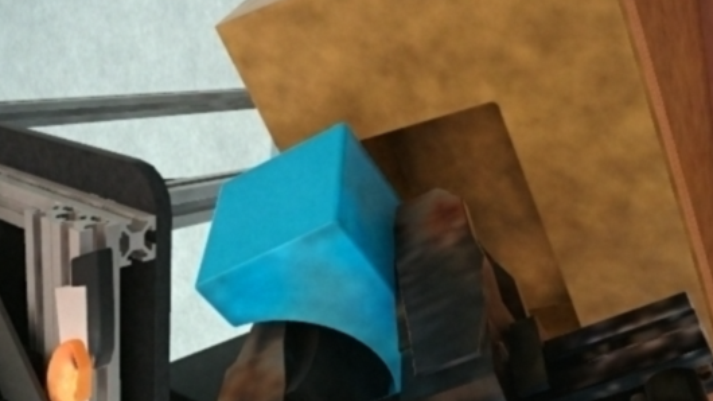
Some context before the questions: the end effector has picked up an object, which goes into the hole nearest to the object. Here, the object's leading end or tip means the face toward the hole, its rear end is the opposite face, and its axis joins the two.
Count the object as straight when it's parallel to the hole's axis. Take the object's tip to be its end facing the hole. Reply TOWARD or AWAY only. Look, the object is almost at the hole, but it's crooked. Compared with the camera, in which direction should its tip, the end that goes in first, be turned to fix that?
AWAY

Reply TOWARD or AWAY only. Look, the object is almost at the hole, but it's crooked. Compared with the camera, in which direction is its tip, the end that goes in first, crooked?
TOWARD

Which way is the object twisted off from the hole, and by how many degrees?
Counterclockwise, 6°

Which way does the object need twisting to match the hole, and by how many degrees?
Clockwise, 6°

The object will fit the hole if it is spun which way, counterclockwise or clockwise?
clockwise

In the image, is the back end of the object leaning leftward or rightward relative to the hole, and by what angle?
Rightward, 14°

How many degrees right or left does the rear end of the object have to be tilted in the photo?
14° left.

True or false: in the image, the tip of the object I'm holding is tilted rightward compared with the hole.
False

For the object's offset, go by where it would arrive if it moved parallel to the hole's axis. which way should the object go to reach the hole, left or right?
right
